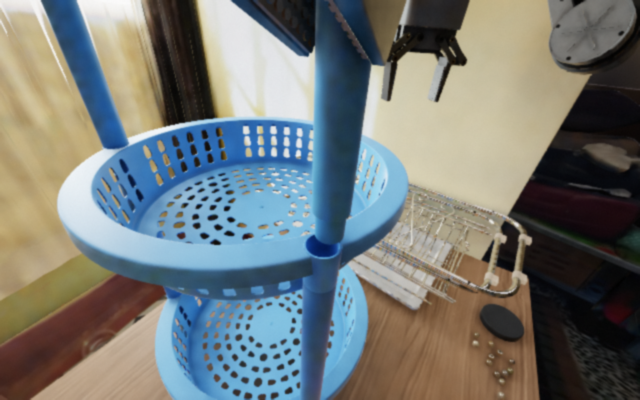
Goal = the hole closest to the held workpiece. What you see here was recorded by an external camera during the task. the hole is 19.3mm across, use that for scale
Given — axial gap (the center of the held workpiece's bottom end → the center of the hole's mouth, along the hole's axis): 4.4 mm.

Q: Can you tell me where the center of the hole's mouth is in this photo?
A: x=322, y=244
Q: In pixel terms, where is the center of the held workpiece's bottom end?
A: x=329, y=234
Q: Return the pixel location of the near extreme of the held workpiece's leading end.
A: x=328, y=245
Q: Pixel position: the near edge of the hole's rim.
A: x=321, y=257
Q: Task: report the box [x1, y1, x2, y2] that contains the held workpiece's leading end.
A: [314, 224, 343, 245]
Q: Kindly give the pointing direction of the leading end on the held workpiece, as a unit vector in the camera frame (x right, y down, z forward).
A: [-0.04, 0.81, 0.59]
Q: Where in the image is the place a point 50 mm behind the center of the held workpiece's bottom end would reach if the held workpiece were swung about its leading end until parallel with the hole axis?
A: x=337, y=153
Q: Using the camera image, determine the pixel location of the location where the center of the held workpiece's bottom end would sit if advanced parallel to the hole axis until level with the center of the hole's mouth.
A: x=328, y=239
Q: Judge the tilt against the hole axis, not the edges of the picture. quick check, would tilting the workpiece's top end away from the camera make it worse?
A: no
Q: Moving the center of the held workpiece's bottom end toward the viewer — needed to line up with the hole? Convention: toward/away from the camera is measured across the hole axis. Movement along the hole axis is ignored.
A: Yes
